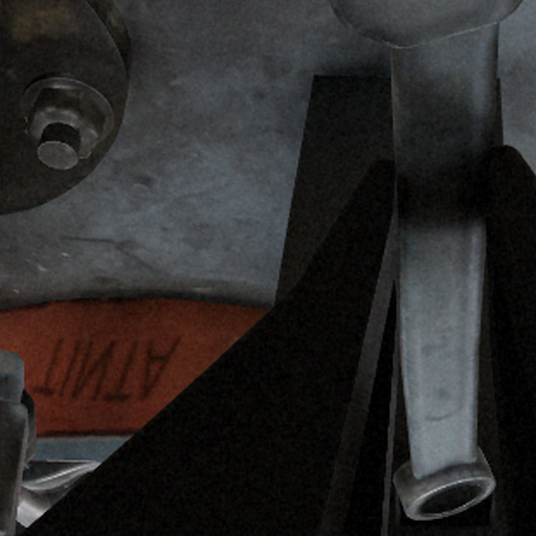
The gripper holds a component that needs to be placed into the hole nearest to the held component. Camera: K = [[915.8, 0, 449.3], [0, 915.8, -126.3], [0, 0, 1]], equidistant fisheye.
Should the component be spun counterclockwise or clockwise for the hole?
Clockwise

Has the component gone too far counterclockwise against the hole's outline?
Yes

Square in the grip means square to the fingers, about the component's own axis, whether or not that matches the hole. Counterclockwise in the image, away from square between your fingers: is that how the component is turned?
Yes
